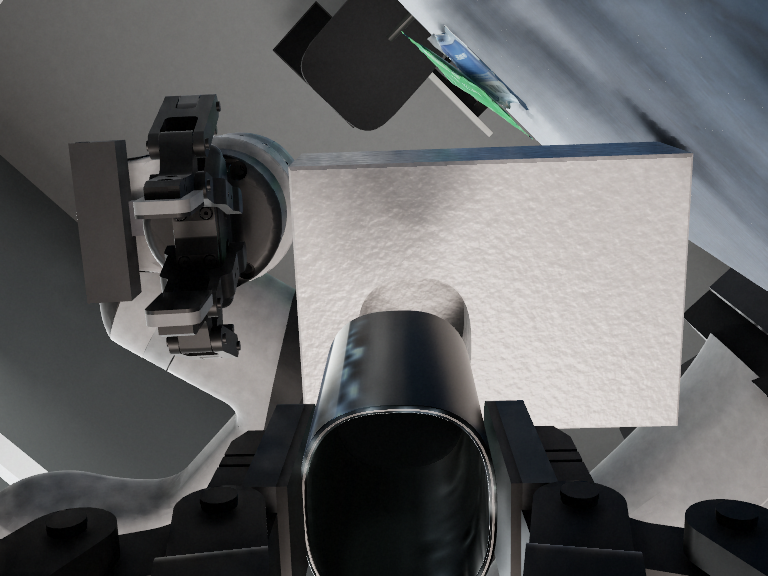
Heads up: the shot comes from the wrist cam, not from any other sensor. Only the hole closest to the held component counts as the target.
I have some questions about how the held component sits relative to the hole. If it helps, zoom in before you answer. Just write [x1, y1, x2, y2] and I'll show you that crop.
[160, 80, 590, 510]
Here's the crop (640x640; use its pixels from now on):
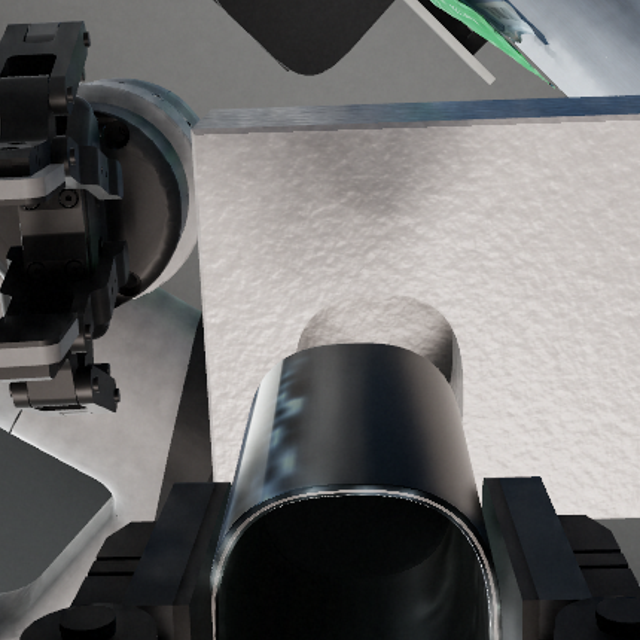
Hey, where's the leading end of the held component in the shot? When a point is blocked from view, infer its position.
[355, 462]
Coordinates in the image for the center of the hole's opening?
[378, 392]
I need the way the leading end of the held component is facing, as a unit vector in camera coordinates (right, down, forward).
[0.02, -0.28, 0.96]
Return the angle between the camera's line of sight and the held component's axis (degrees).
23
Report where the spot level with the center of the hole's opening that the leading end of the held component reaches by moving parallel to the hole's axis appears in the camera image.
[356, 342]
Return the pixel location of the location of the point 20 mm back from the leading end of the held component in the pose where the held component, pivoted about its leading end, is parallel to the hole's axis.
[355, 520]
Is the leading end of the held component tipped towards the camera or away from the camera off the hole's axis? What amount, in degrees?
1 deg towards
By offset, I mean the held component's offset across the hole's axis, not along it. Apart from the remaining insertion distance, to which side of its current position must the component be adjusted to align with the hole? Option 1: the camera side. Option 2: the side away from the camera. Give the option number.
2
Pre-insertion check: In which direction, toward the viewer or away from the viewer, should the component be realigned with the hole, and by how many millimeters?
Away from the viewer, 10.1 mm
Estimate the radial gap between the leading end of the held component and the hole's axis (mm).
10.9
